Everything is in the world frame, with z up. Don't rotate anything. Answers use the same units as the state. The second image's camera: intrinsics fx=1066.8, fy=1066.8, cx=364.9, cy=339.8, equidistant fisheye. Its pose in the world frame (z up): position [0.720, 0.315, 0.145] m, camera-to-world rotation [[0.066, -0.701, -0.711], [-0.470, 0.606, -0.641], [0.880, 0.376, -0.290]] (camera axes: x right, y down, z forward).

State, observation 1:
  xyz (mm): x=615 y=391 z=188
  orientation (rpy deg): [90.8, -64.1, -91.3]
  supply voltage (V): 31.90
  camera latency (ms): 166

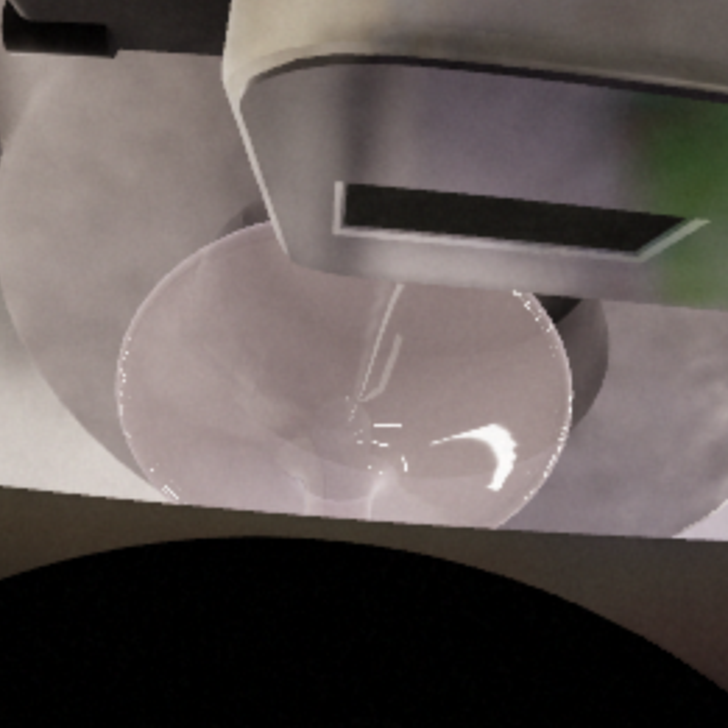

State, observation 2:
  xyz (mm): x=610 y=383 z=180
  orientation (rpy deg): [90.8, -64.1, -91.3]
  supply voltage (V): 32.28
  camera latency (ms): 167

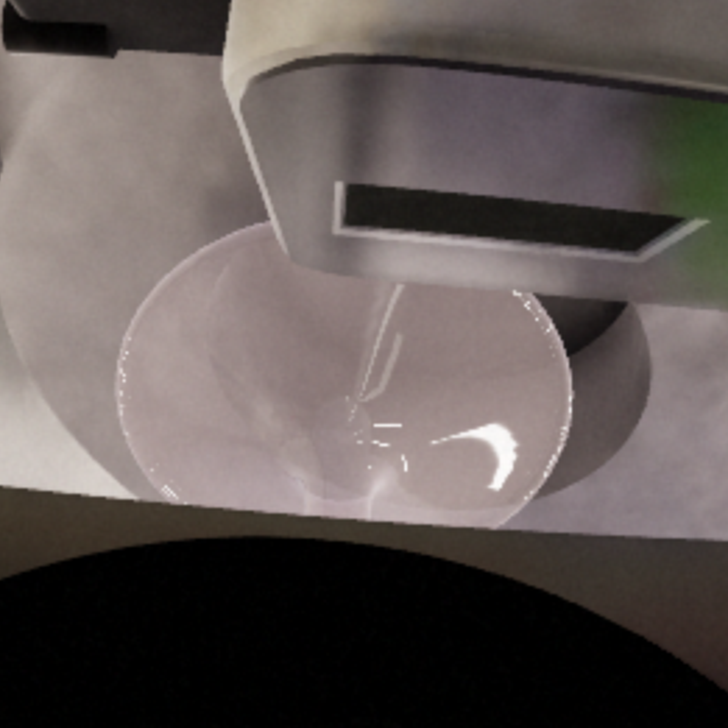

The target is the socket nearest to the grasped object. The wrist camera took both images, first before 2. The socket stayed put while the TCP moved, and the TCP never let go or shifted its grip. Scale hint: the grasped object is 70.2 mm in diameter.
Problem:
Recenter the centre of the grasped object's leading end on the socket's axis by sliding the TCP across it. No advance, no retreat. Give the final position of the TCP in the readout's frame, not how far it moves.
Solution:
x=611 y=379 z=191

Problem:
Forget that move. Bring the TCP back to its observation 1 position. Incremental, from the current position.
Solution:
x=5 y=8 z=8
